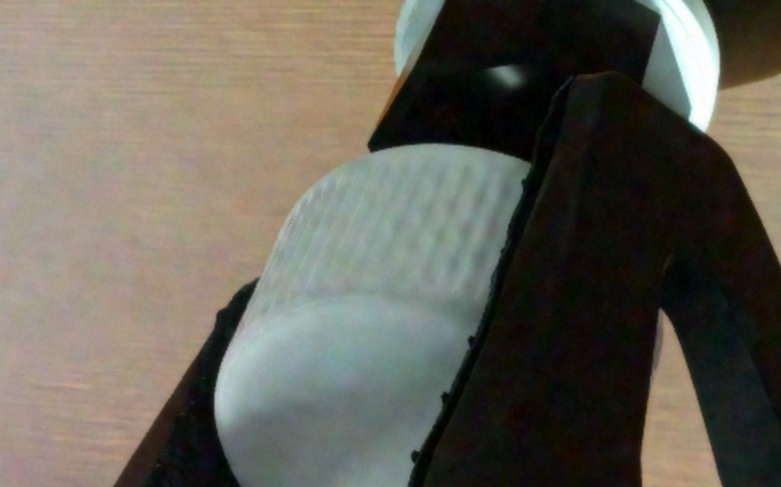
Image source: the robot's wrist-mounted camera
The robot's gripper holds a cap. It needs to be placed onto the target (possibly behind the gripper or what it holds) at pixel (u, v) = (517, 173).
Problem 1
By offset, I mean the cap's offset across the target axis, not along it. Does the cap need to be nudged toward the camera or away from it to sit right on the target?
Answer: Toward it
